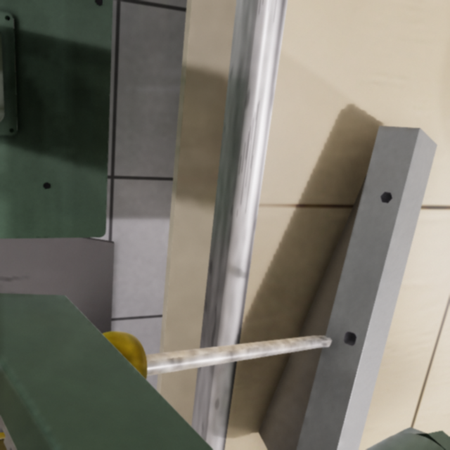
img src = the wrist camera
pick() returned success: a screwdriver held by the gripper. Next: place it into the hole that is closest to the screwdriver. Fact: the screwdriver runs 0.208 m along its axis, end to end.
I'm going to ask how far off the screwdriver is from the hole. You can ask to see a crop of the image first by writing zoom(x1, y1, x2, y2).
zoom(280, 300, 380, 400)
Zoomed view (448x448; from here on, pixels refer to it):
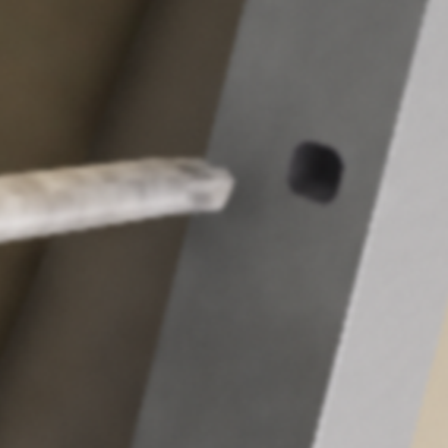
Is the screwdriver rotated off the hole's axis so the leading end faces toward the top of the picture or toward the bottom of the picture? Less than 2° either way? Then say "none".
none
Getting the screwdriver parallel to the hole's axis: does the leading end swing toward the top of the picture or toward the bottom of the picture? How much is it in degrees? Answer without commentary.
1° down
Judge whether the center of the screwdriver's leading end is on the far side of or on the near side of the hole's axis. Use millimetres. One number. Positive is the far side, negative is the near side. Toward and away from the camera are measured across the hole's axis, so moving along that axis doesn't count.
+4.5
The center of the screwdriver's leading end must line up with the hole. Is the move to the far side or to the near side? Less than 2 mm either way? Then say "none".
Near side
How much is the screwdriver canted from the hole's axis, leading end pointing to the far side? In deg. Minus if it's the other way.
+1
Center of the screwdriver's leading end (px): (228, 182)
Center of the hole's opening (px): (315, 172)
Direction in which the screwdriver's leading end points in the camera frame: [0.62, 0.14, 0.77]
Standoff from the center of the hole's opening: 11.8 mm
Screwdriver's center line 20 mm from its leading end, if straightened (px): (136, 191)
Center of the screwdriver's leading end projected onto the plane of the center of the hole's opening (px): (277, 177)
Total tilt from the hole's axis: 1°
